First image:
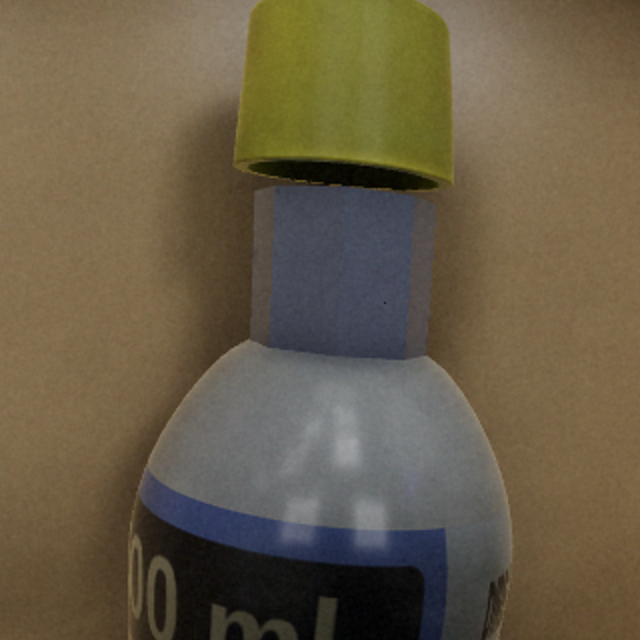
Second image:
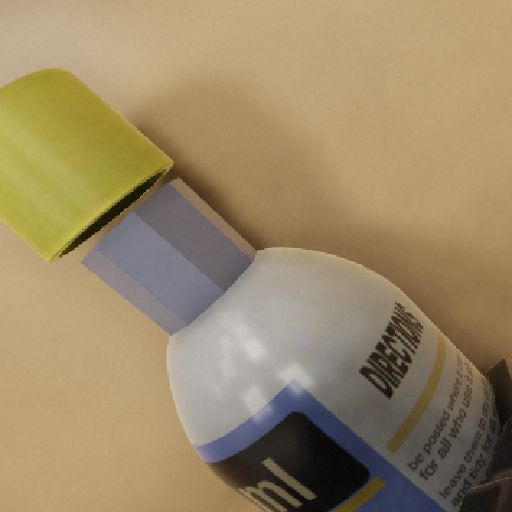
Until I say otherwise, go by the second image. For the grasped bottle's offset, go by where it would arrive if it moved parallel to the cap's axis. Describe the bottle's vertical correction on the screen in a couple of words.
Move it down

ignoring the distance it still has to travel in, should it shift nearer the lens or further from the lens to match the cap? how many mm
nearer the lens, 0.9 mm

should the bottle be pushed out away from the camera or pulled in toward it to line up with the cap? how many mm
pulled in toward the camera, 0.9 mm

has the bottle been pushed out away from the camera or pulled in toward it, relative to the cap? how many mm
pushed out away from the camera, 0.9 mm
